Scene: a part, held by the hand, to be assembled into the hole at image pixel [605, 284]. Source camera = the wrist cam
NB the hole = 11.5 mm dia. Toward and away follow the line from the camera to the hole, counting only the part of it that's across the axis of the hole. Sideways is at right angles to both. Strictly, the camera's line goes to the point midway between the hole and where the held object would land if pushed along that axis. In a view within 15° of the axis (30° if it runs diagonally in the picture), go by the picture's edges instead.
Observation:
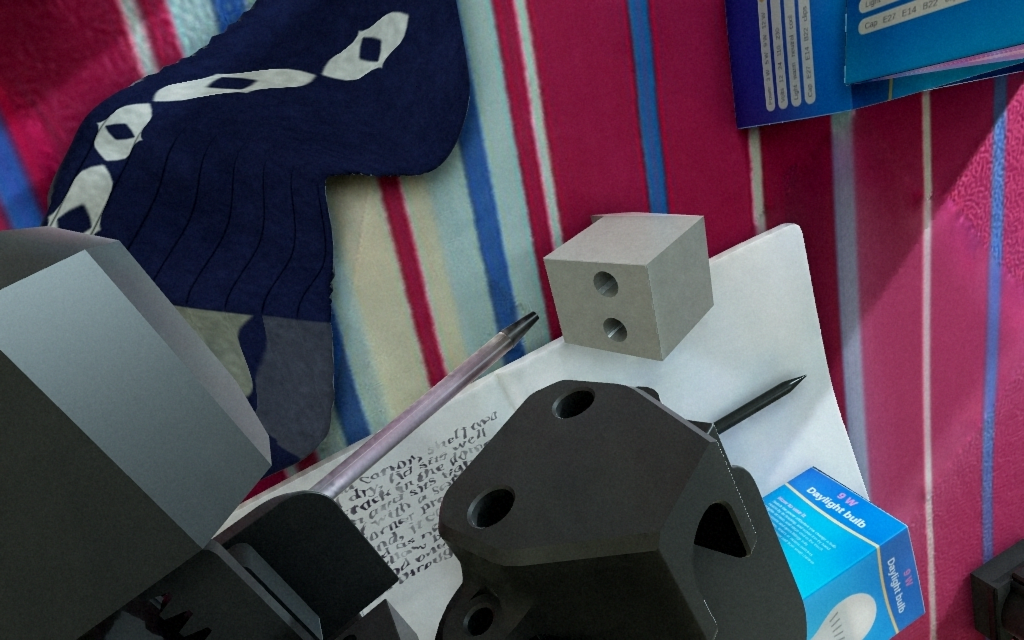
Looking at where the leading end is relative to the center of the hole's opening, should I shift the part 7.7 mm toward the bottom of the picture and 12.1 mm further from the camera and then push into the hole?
No. That move goes the wrong way. Swing the part's back end 11° nearer to the camera, pivoting on its leading end. Shift the part 7.7 mm toward the bottom of the picture and 12.1 mm nearer to the camera. Then guide it straight in.
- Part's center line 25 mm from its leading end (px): (490, 352)
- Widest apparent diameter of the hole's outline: 29 px
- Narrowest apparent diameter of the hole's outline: 21 px
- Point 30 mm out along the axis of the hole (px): (561, 321)
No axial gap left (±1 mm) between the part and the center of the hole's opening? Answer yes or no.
No
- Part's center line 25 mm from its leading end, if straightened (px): (494, 347)
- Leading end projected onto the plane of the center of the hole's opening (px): (576, 283)
